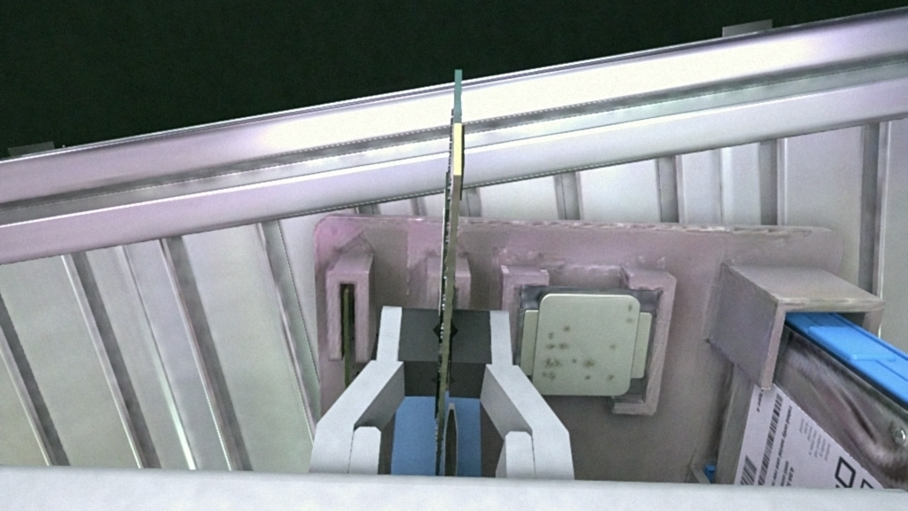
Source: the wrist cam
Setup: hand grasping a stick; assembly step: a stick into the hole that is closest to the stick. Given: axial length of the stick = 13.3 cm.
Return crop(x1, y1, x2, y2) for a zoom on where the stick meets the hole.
crop(240, 81, 670, 511)
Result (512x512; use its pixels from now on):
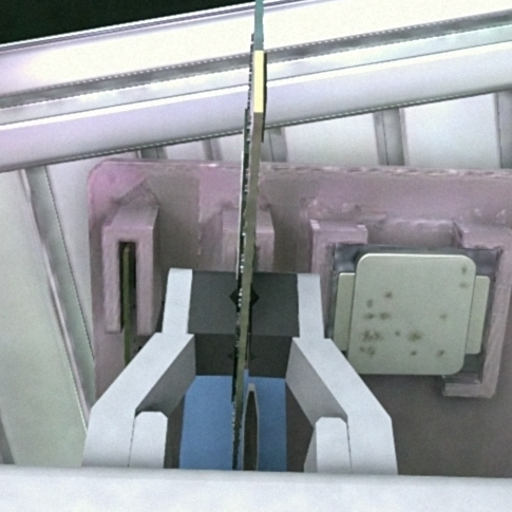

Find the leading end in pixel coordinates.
[236, 417]

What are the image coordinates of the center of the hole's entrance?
[250, 440]

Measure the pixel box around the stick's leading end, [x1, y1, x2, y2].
[232, 369, 239, 469]

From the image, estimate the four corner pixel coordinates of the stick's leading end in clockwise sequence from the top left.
[235, 369], [239, 369], [236, 469], [232, 469]

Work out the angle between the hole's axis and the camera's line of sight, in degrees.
23°

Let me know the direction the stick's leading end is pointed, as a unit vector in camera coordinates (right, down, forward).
[-0.05, 0.64, 0.76]

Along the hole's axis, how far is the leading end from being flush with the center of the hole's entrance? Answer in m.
0.0052 m

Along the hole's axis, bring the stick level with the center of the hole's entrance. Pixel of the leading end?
[235, 424]

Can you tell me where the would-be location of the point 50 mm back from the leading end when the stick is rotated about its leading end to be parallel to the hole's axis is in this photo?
[239, 327]

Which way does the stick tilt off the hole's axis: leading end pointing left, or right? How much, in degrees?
Left, 1°

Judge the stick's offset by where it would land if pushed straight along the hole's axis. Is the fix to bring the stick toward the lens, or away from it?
Toward the lens, 4.6 mm.

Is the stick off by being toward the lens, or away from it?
Away from the lens, 4.6 mm.

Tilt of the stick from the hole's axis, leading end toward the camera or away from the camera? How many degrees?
Away, 1°

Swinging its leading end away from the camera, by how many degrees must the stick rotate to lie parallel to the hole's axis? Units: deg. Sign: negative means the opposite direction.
-1
